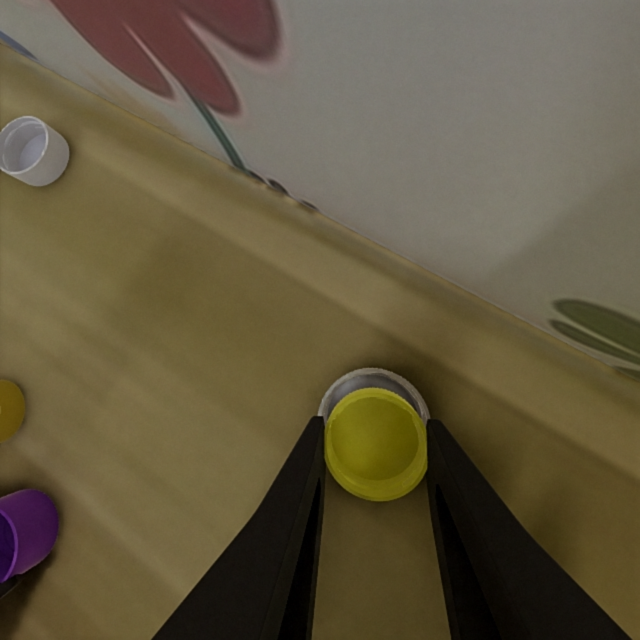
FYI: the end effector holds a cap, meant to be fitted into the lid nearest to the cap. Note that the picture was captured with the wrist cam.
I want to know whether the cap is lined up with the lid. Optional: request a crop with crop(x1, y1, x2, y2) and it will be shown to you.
crop(270, 320, 490, 540)
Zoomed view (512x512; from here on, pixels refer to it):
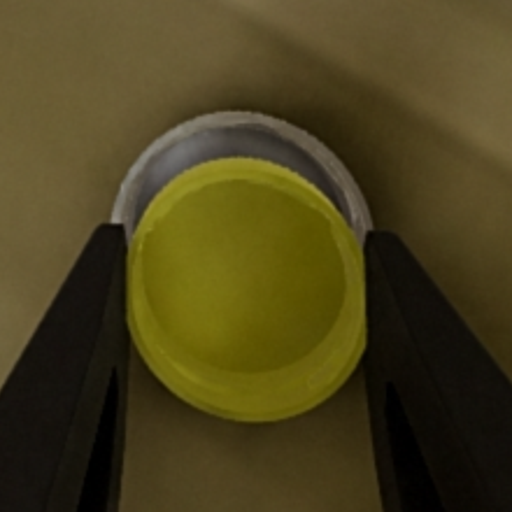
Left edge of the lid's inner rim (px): x=115, y=242
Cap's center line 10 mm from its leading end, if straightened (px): x=244, y=286
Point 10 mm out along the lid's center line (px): x=241, y=262
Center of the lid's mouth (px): x=239, y=245
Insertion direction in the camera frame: [0.14, 0.13, 0.98]

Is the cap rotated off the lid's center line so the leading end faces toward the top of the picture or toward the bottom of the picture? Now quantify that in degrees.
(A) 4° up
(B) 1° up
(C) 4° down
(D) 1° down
A

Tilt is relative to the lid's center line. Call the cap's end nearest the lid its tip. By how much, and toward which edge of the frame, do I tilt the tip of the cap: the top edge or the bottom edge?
4° toward the bottom edge
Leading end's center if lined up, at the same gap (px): x=241, y=264
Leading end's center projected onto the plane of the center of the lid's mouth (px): x=238, y=247
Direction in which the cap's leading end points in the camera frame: [0.14, 0.06, 0.99]
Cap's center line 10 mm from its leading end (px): x=244, y=292
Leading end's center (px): x=241, y=266
